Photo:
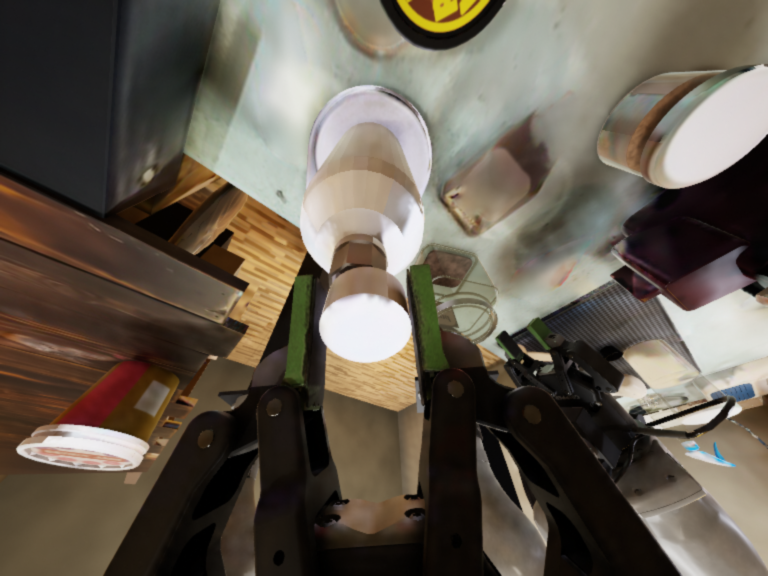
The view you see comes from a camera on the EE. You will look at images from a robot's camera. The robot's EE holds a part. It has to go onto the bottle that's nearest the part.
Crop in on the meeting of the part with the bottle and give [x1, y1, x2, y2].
[330, 240, 460, 370]
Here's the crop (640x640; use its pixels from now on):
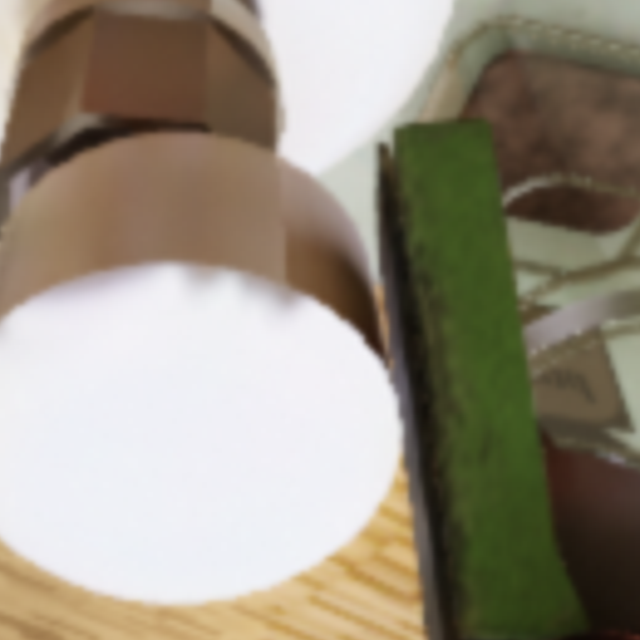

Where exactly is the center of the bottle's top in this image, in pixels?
(135,231)

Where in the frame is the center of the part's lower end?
(182,300)

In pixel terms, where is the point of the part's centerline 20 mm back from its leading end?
(175,464)

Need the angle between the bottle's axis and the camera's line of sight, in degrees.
41°

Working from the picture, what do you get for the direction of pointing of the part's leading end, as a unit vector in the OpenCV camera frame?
[-0.03, -0.54, 0.84]

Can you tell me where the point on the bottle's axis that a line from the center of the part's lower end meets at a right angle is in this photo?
(128,302)

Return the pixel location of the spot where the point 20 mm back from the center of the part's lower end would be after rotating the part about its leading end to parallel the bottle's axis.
(173,490)

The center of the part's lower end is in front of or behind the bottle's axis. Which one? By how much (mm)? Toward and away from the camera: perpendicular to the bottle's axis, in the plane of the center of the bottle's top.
in front, 0.6 mm

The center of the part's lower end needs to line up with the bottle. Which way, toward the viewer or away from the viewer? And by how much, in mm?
away, 0.6 mm

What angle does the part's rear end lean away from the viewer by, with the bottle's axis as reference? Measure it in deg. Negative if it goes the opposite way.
-8
